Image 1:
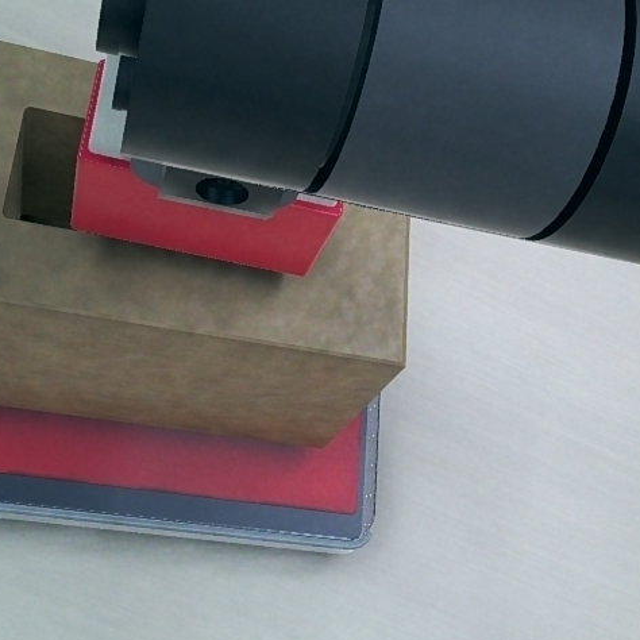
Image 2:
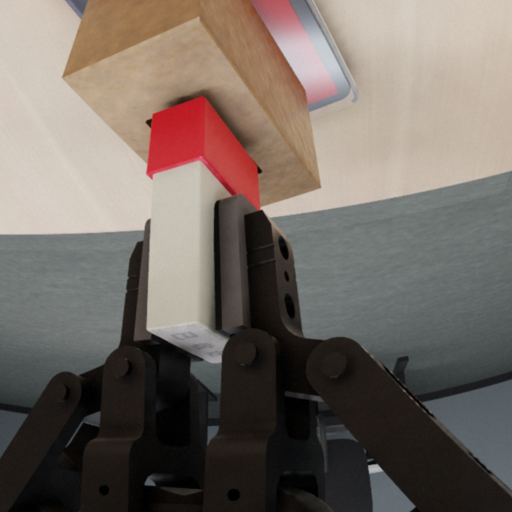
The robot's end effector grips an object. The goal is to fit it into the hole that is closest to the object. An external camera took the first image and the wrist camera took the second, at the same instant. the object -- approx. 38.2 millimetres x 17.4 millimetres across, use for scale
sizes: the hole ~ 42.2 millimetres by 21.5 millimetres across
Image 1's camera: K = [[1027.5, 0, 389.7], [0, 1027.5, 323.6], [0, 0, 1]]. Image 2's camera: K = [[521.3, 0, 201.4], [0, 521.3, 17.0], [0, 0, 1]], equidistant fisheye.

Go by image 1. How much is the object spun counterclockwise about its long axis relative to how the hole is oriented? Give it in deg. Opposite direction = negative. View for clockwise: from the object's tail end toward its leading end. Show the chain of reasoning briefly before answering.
Across its leading end, its midline runs from (80, 181) to (311, 232)
Matched to the hole, that would run from (79, 185) to (311, 229)
So it's rolled about 2° clockwise
So: -2
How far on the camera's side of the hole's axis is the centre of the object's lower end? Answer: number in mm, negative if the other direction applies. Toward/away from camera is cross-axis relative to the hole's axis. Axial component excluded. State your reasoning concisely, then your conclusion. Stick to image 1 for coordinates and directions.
Image 1: leading end at (199, 207), hole at (144, 186)
Image 2: leading end at (207, 142), hole at (206, 148)
Let g be the gap along the axis, d the offset away from image 1's camera, and s the offset to the right in image 1
s ≈ 9.5 mm
In image 1 it looks -1.2 mm out along the axis: 0.51 g + 0.86 d - 0.05 s = -1.2
In image 2 it looks -2.1 mm out along the axis: 0.78 g + 0.25 d - 0.58 s = -2.1
Solving: g = 5.7 mm, d = -4.2 mm
So: 4.2
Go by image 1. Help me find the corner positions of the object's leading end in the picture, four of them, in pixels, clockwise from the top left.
(90, 136), (316, 188), (306, 278), (69, 229)
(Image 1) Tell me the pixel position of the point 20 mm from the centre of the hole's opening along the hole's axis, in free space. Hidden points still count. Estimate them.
(160, 121)
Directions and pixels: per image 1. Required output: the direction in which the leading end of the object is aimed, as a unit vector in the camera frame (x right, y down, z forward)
[-0.32, 0.37, 0.87]
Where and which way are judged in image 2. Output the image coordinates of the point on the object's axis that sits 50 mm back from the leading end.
(206, 292)
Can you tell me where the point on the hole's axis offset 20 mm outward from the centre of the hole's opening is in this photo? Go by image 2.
(205, 198)
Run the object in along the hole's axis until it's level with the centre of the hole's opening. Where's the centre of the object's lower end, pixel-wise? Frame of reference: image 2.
(208, 128)
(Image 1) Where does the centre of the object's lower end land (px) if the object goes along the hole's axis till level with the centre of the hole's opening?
(193, 224)
